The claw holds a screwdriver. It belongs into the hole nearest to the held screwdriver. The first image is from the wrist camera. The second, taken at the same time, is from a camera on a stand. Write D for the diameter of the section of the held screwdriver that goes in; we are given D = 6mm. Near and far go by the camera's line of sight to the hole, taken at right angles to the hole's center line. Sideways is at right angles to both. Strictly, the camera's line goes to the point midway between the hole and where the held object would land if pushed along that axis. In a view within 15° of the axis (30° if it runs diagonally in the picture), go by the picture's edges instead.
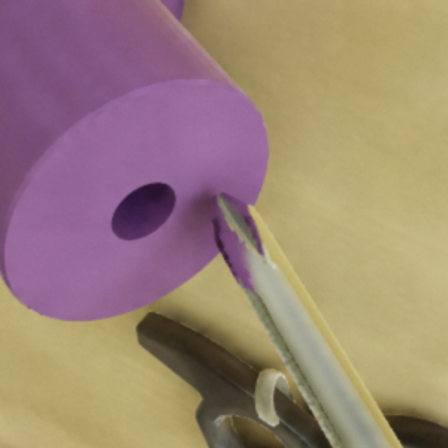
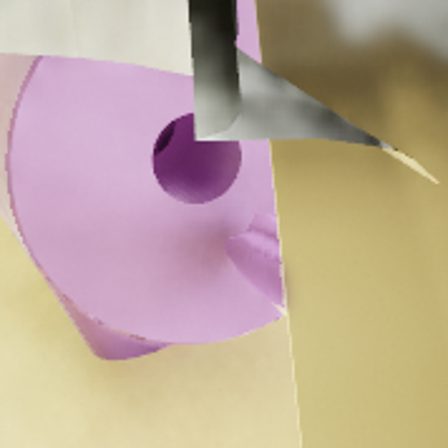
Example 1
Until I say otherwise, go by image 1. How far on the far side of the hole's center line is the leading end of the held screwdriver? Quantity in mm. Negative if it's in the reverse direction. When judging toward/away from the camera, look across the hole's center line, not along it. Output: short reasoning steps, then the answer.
Image 1: leading end at [219, 199], hole at [143, 211]
Image 2: leading end at [251, 241], hole at [197, 158]
Let g be the gap along the axis, d the offset away from image 1's camera, and s the offset to the right in image 1
s ≈ 7.5 mm
In image 1 it looks 4.1 mm out along the axis: 0.8 g + 0.6 d - 0.02 s = 4.1
In image 2 it looks 3.9 mm across the axis (down is positive): 1.0 d - 0.04 s = 3.9
Solving: g = 2.2 mm, d = 4.2 mm
Answer: 4.2
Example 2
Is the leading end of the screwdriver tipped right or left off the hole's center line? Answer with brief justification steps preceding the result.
Leading end at [219, 199]
30 mm back along its center line: [342, 406]
If it were straight, that would be at [376, 385]
The difference has a component of 39.1 px left
At about 9.8 px/mm, that's 39.1 / 9.8 = 4.0 mm
Its rear end leans asin(4.0 / 30) = 8° that way, so its leading end points right
Answer: Right
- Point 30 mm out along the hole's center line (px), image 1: [295, 404]
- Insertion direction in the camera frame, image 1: [-0.56, -0.70, 0.44]
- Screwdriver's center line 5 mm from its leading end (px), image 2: [261, 248]
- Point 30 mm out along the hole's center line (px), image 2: [296, 218]
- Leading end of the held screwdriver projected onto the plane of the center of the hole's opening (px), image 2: [244, 237]
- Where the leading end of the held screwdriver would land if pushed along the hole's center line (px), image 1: [209, 187]
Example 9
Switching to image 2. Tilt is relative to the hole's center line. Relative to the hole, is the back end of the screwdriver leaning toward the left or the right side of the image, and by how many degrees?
Toward the left side, 6 degrees
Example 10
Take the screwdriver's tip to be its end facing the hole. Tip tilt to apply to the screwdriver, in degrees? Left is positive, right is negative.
+6°
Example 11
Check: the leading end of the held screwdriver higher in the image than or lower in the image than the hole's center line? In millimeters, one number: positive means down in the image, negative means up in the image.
7.4
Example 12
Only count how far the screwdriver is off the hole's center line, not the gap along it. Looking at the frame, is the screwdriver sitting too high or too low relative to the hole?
Too low
